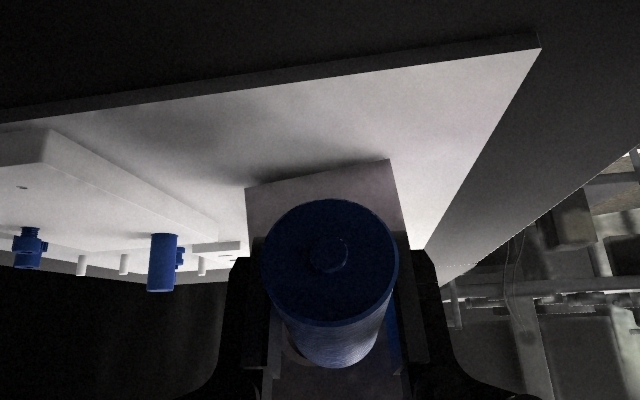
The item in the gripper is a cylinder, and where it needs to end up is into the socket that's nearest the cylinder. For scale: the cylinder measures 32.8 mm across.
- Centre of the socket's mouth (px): (311, 323)
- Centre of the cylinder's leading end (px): (334, 320)
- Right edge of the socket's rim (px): (350, 324)
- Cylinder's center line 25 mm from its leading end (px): (332, 300)
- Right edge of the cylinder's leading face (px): (378, 322)
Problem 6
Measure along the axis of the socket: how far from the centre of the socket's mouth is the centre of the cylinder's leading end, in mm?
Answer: Can't tell exactly when looking along the axis: about 15 to 33 mm. A look from the side would settle it.
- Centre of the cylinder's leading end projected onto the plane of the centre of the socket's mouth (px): (340, 320)
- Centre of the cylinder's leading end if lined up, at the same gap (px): (301, 325)
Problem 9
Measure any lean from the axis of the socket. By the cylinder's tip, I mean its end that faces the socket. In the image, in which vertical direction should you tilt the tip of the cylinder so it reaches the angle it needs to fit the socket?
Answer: Up
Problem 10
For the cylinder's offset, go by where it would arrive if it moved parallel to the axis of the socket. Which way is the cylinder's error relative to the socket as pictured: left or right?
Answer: Right
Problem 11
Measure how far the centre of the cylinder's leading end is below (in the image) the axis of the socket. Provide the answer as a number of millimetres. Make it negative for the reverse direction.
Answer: -2
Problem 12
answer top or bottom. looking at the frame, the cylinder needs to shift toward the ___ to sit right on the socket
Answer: bottom
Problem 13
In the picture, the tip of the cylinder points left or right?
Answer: left
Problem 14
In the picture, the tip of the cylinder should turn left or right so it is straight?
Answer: right
